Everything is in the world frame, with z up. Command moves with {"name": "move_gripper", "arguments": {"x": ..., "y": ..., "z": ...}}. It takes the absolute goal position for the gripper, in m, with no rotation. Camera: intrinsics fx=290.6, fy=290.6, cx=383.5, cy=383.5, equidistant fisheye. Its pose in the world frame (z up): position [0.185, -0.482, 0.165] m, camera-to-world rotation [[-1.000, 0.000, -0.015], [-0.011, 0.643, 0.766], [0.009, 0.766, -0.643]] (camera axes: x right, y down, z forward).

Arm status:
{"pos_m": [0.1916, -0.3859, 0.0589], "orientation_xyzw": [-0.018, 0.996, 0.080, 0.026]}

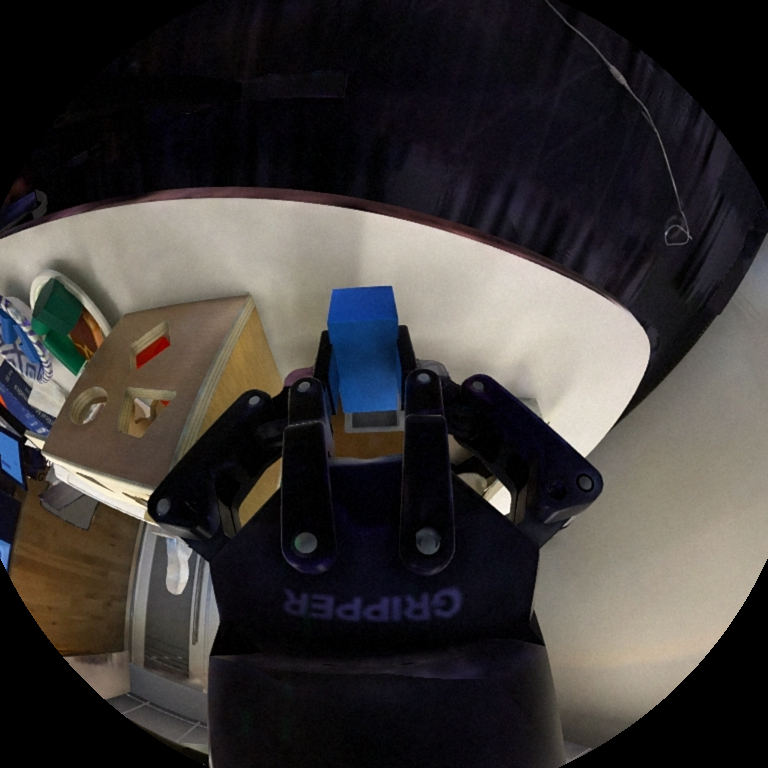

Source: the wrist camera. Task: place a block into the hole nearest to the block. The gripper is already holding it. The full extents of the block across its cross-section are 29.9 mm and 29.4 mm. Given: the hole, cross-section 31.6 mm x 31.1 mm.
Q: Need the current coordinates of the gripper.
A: [0.1916, -0.3859, 0.0589]
